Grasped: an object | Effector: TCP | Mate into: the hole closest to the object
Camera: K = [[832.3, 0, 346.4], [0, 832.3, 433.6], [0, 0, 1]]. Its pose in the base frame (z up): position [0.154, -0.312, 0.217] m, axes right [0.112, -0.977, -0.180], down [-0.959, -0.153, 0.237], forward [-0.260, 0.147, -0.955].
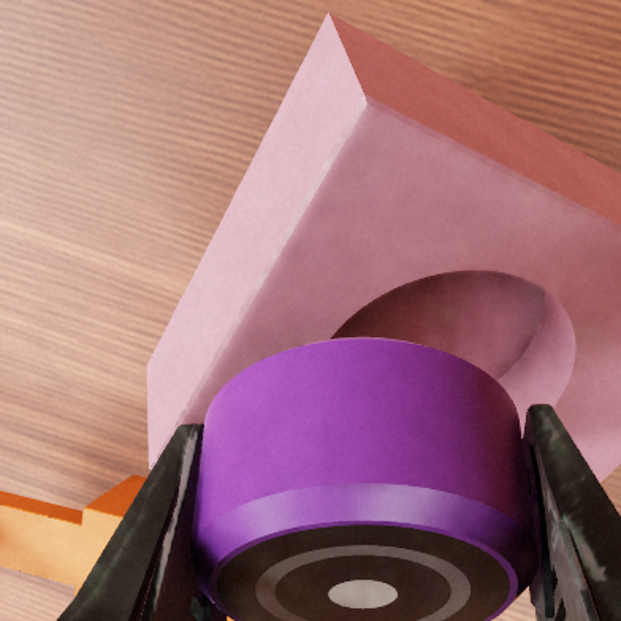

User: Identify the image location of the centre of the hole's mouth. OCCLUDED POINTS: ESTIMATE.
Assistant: [443, 384]
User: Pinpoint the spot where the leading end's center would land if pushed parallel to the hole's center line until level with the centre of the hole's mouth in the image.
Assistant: [341, 350]
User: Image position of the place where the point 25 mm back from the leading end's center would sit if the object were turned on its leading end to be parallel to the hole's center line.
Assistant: [398, 563]
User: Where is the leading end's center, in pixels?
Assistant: [361, 426]
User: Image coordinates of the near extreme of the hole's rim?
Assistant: [415, 280]
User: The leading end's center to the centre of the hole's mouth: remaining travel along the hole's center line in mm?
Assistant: 17.6 mm
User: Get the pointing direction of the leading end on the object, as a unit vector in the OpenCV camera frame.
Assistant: [0.00, -0.82, 0.57]
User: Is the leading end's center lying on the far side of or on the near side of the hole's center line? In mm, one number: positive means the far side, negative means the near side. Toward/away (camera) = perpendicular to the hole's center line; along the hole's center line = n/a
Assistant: -15.1
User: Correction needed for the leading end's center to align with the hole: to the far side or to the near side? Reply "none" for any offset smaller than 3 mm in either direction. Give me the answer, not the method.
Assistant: far side
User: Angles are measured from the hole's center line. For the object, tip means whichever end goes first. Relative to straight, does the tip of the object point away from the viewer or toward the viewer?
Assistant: toward
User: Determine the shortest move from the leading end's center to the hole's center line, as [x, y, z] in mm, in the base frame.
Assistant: [-5.4, -16.7, -11.5]
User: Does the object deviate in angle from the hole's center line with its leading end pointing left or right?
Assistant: right
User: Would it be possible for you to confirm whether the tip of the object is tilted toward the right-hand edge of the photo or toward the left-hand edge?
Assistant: It is tilted toward the right-hand edge.
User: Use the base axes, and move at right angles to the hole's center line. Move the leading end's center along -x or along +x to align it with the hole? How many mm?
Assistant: -x, 5.4 mm
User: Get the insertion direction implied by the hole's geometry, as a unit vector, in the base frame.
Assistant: [0.49, 0.38, -0.78]
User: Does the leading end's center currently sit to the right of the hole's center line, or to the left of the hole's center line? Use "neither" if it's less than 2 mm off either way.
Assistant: left
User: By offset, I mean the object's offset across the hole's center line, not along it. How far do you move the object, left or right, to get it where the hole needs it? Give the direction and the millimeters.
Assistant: 14.6 mm right
